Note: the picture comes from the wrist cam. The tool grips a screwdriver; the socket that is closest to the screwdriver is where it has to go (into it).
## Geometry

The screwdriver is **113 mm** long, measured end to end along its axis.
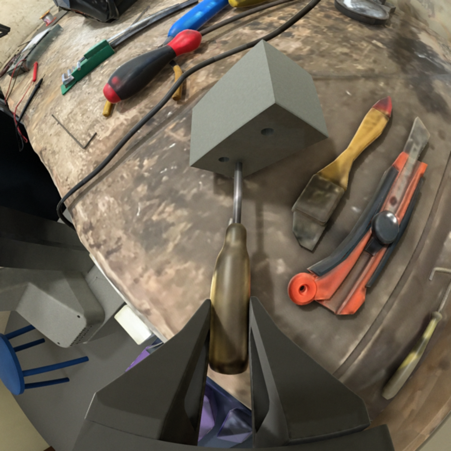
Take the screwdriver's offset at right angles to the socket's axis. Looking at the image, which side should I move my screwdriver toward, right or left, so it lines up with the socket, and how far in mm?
Left, 8.5 mm
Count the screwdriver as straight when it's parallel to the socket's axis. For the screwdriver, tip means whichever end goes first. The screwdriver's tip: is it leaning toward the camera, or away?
away
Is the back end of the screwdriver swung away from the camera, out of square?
No
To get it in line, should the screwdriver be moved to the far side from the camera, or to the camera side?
To the camera side, 2.9 mm.
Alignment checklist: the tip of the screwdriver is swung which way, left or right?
right
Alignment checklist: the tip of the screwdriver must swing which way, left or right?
left
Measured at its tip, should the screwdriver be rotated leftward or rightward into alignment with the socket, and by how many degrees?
Leftward, 3°
